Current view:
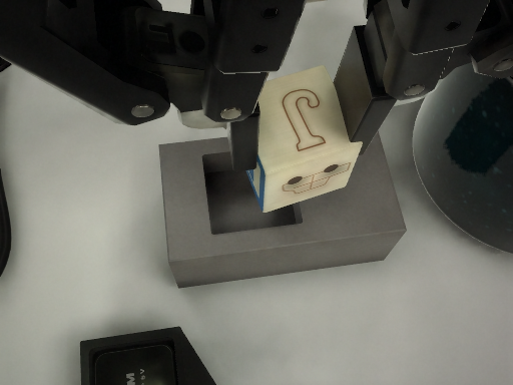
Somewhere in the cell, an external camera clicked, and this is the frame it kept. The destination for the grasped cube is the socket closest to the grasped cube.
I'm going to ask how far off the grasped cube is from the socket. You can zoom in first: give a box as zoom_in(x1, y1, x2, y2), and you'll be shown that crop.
zoom_in(150, 20, 430, 300)
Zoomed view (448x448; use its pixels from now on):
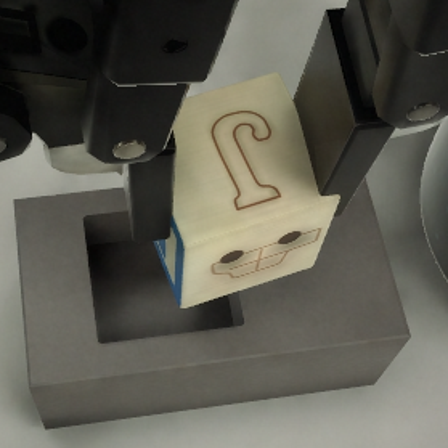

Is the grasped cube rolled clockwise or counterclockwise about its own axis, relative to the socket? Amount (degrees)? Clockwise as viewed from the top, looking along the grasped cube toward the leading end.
Counterclockwise, 11 degrees

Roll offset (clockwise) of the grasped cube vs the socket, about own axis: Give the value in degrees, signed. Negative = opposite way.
-11

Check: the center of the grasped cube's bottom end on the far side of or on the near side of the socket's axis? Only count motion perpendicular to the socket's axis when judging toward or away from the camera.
Far side

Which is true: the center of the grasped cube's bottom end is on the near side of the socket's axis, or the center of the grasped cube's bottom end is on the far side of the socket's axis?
Far side

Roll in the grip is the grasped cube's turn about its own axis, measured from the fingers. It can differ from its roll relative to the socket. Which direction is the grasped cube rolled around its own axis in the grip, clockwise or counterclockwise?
Counterclockwise

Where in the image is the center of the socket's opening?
x=161, y=269

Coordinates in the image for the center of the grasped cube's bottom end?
x=222, y=228

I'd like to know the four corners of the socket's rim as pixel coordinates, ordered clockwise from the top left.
x=82, y=215, x=220, y=200, x=245, y=325, x=97, y=344

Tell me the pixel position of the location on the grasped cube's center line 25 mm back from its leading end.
x=231, y=167

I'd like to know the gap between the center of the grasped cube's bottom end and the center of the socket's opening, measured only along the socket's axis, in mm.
14.1 mm
